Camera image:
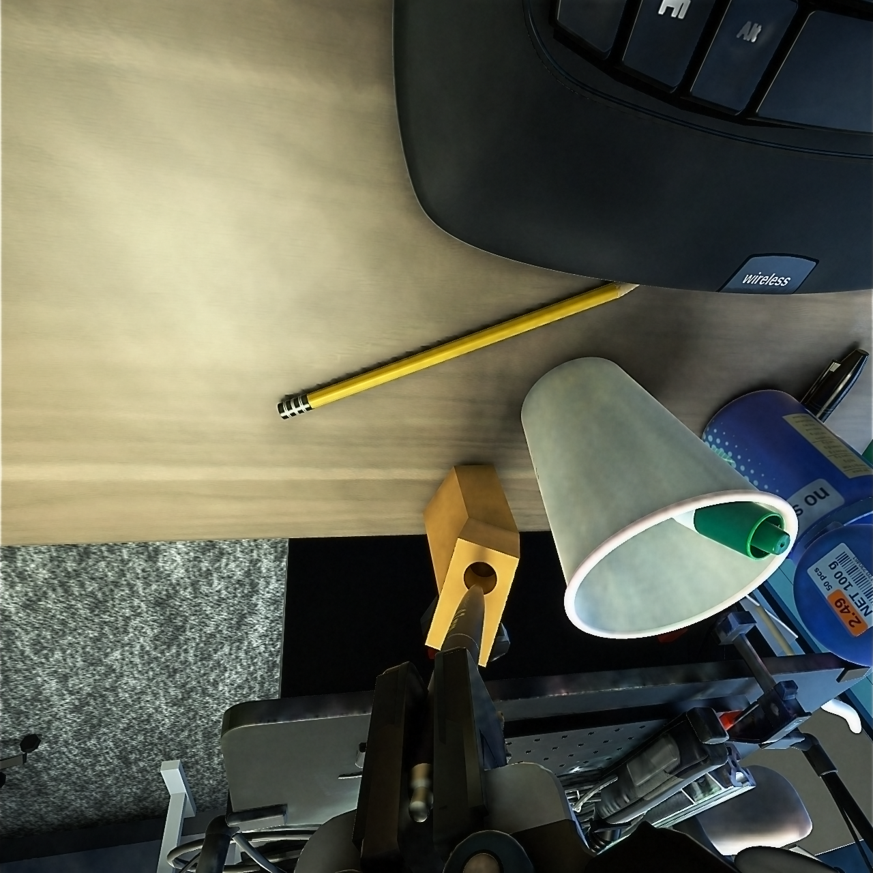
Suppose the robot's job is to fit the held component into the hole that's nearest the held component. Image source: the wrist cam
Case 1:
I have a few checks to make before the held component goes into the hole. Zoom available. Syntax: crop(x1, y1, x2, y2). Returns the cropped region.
crop(440, 540, 540, 640)
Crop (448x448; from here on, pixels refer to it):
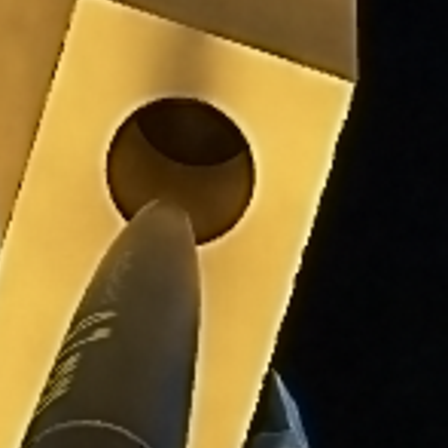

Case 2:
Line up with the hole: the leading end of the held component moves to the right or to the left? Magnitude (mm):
Right, 0.3 mm

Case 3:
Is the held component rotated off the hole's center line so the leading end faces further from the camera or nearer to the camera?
Further

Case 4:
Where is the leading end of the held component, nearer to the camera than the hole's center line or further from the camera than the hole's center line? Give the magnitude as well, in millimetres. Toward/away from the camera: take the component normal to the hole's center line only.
Further, 5.0 mm

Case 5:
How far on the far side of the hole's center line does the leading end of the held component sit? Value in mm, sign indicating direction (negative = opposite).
5.0
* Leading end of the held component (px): (163, 227)
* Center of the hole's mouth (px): (180, 172)
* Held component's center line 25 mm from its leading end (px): (143, 303)
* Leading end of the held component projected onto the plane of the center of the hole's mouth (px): (164, 223)
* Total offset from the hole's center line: 5.0 mm
